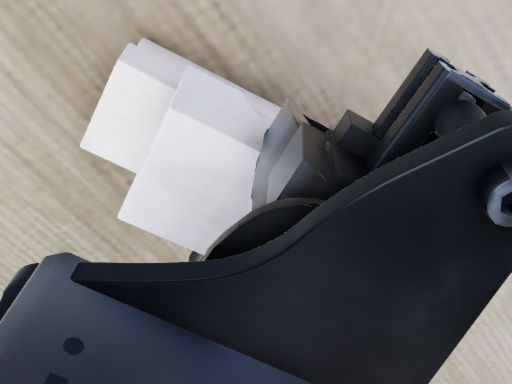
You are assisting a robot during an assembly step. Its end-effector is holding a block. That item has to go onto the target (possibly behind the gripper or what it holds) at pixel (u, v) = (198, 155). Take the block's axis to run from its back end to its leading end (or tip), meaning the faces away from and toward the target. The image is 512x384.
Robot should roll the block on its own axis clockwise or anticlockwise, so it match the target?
clockwise

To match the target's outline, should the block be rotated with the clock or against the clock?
with

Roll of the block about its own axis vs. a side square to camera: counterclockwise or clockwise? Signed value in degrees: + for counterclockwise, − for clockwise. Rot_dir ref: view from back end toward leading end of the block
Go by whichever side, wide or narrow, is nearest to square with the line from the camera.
-30

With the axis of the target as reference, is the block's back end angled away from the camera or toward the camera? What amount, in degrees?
toward, 3 degrees

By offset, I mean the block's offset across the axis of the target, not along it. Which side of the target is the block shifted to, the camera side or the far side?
The camera side, 3.3 mm.

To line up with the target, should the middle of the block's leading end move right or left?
left

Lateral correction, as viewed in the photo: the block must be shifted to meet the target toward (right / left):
Left

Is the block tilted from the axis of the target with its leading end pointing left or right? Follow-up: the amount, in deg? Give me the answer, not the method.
0 degrees
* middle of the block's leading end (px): [271, 166]
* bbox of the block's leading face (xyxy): [143, 64, 399, 250]
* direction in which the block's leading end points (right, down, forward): [0.01, -0.50, 0.87]
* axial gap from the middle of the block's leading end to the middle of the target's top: 7.5 mm
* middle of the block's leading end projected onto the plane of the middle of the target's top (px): [271, 152]
